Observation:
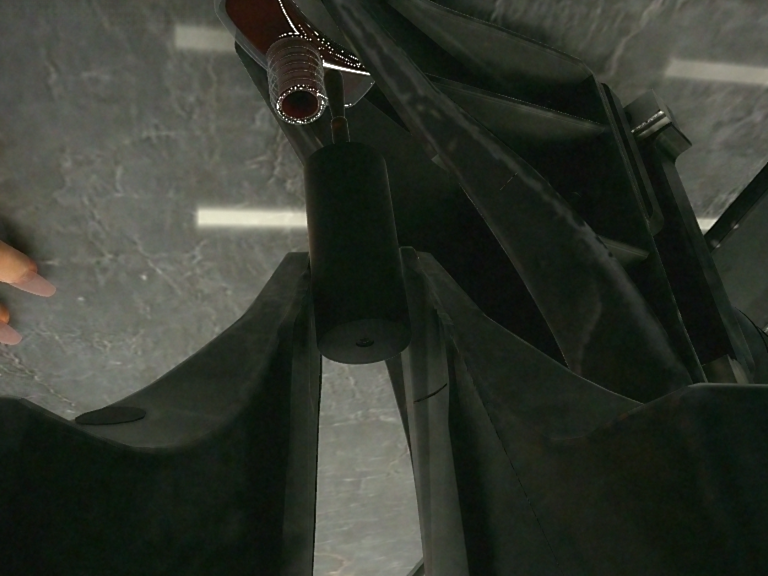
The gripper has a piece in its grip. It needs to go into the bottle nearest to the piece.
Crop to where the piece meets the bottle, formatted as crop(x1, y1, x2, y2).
crop(240, 0, 430, 190)
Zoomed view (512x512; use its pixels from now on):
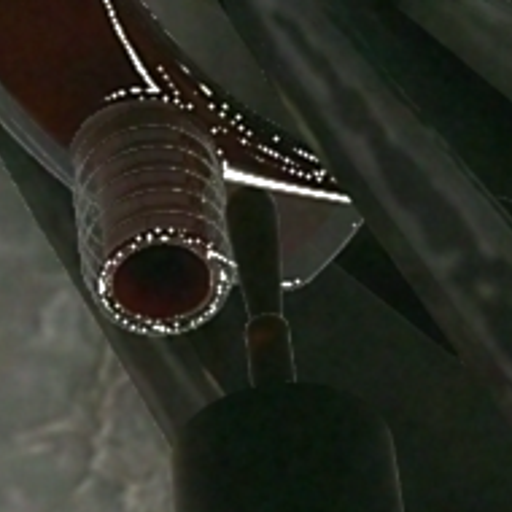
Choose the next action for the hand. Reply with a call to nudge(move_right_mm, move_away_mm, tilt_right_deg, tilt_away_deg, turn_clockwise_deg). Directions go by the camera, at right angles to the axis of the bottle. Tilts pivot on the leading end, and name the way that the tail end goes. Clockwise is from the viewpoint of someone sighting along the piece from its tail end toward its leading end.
nudge(-7.2, 7.5, 1, -1, 0)
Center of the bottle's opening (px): (161, 283)
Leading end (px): (249, 200)
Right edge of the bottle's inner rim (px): (210, 278)
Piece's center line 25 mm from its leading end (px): (279, 458)
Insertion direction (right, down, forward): [-0.13, -0.82, 0.55]
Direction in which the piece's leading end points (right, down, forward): [-0.11, -0.84, 0.54]
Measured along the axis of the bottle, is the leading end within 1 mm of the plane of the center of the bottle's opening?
Yes
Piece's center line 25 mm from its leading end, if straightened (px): (284, 453)
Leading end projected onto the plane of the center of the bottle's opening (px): (249, 196)
